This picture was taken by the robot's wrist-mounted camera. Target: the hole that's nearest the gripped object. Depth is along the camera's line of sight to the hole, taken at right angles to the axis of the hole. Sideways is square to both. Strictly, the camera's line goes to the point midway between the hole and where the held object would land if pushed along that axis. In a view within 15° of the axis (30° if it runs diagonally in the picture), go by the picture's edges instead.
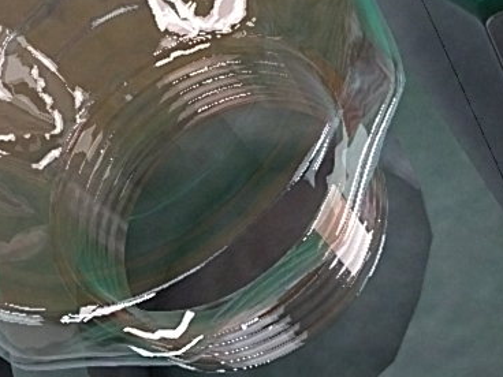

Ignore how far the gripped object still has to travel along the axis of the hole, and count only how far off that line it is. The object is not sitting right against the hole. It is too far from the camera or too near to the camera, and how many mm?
Too far from the camera, by 2.2 mm.
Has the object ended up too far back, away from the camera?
Yes
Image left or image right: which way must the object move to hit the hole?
Image left
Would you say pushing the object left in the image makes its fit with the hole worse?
No
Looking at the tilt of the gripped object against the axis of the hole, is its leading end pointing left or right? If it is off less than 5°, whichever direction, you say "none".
none
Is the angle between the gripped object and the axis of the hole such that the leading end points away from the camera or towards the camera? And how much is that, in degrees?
1° towards
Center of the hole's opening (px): (243, 251)
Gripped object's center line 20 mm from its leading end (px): (187, 158)
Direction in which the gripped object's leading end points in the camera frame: [0.37, 0.59, 0.72]
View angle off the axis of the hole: 33°
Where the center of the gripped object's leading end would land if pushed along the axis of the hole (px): (248, 227)
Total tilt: 2°
